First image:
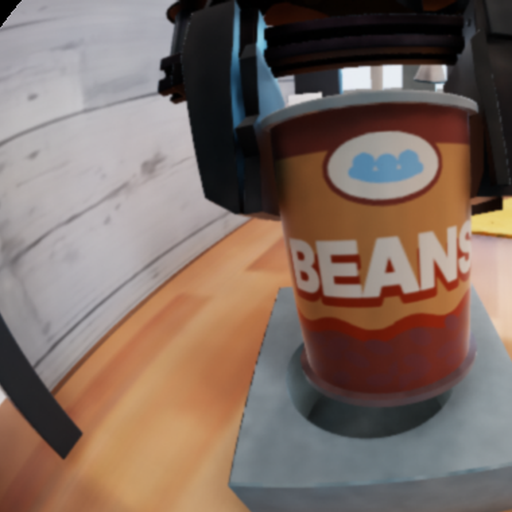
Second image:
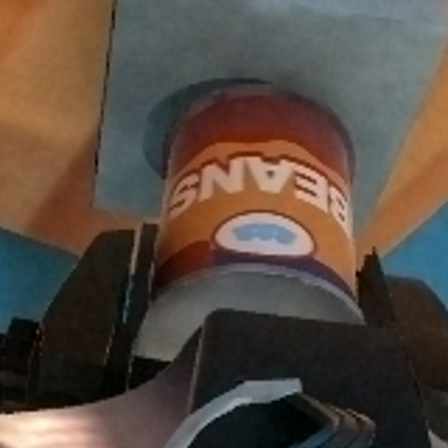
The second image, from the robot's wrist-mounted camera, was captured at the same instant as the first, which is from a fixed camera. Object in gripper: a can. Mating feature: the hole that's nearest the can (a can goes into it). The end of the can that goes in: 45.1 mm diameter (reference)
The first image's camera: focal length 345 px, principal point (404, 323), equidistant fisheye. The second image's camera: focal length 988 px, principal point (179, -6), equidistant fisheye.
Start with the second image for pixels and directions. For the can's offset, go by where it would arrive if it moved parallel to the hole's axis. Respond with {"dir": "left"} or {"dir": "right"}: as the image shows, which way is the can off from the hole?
{"dir": "right"}
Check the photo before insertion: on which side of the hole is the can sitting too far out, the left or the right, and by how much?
The right, 5.1 mm
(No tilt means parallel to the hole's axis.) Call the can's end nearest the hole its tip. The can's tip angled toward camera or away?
away
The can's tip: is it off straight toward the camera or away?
Away, by 11°.
